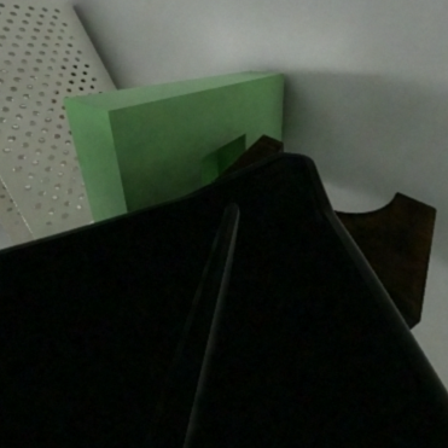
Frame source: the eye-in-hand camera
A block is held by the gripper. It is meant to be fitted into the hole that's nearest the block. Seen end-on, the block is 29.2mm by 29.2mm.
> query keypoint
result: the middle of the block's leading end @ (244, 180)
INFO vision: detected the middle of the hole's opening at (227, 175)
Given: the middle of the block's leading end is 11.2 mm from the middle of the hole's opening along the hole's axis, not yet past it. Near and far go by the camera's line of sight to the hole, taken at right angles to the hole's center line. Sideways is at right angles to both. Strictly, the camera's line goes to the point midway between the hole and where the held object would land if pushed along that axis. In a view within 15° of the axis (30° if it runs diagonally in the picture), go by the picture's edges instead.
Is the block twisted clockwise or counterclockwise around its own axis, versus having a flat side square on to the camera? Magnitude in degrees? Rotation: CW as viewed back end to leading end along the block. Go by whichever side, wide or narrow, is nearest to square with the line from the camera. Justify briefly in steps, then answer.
Across its leading end, its midline runs from (219, 207) to (265, 158)
Square to the camera, that would run from (225, 214) to (262, 149)
So it's rolled about 28° clockwise
Answer: 28 deg clockwise

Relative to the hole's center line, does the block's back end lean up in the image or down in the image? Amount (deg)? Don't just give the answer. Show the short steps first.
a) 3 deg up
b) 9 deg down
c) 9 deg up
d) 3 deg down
Leading end at (244, 180)
50 mm back along its center line: (375, 258)
If it were straight, that would be at (382, 230)
The difference has a component of 29.8 px down in the image
At about 3.66 px/mm, that's 29.8 / 3.66 = 8.1 mm
Its back end leans asin(8.1 / 50) = 9° that way, so its leading end points up in the image
Answer: b

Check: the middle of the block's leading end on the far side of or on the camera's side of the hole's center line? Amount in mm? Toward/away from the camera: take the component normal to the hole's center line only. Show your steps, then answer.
Leading end at (244, 180), hole at (227, 175)
Gap along the axis ≈ 11.2 mm
Pushed straight in, it lands at (223, 172)
Its miss has a component of 4.7 px towards the camera
Scale that way ≈ 1.26 px/mm
Offset = 4.7 / 1.26 = 3.7 mm
Answer: 3.7 mm to the camera's side

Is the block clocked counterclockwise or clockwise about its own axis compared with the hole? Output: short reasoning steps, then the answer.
Across its leading end, its midline runs from (219, 207) to (265, 158)
Matched to the hole, that would run from (218, 198) to (265, 166)
So it's rolled about 18° counterclockwise
Answer: counterclockwise

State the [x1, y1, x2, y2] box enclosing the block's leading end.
[210, 133, 267, 228]

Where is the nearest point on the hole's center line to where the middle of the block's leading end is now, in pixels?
(248, 182)
